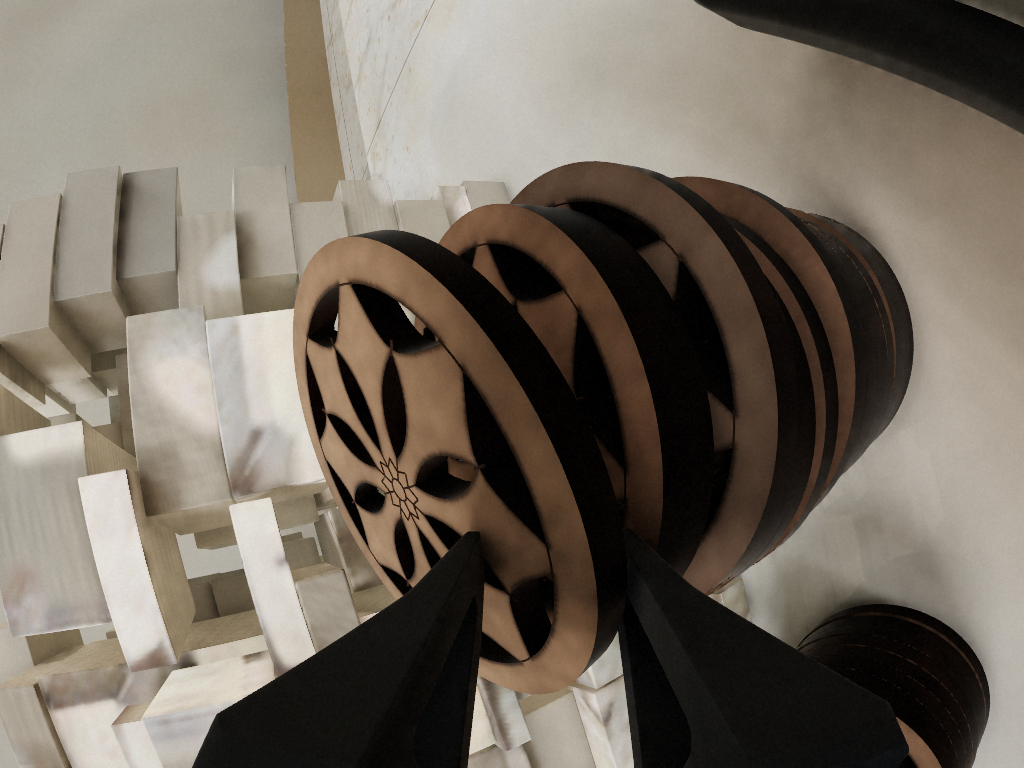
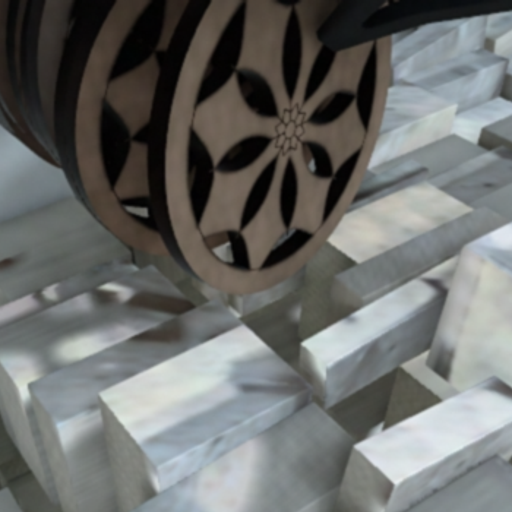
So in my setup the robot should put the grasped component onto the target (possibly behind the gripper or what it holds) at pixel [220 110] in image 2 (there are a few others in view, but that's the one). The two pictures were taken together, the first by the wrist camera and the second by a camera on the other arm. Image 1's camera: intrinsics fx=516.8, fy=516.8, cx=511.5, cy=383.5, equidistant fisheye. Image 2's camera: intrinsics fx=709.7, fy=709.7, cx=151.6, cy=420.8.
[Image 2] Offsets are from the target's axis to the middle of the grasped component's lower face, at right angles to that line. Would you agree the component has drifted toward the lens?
No

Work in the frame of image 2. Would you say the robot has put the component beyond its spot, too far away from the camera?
Yes

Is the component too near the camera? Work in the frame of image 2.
No

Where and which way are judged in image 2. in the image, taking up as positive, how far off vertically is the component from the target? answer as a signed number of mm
+5 mm

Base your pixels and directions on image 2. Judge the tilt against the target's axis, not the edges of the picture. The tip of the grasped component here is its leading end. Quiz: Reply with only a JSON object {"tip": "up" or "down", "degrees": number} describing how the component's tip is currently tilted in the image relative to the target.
{"tip": "down", "degrees": 12}

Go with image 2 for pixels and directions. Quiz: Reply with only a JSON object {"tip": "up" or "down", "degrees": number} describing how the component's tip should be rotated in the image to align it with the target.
{"tip": "up", "degrees": 12}

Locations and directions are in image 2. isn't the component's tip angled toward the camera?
yes

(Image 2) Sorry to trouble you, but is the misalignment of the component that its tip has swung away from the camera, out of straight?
No

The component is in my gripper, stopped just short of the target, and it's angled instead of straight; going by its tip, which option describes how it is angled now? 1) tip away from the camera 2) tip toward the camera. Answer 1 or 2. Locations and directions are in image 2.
2
